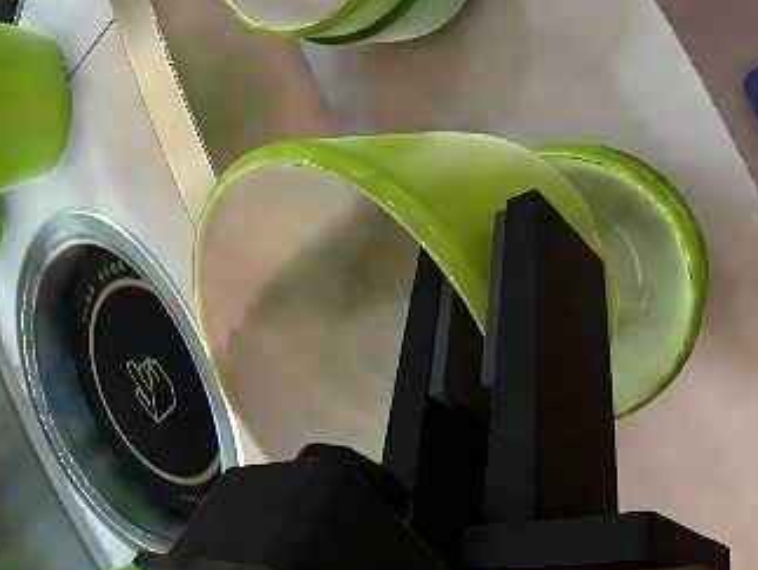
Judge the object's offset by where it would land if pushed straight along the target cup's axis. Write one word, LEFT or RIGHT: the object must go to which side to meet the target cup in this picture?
RIGHT
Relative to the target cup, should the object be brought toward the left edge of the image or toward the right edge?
It should be brought toward the right edge.
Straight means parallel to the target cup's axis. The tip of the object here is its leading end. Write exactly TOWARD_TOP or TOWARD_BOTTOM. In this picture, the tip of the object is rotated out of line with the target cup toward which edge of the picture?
TOWARD_TOP
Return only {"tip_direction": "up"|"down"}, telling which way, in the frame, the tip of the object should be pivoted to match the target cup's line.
{"tip_direction": "down"}
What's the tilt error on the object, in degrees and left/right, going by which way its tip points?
11° right
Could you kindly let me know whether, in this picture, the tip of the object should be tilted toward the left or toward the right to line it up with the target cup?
The tip should be tilted toward the left.
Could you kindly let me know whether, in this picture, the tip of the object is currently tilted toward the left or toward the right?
The tip is tilted toward the right.
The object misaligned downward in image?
No
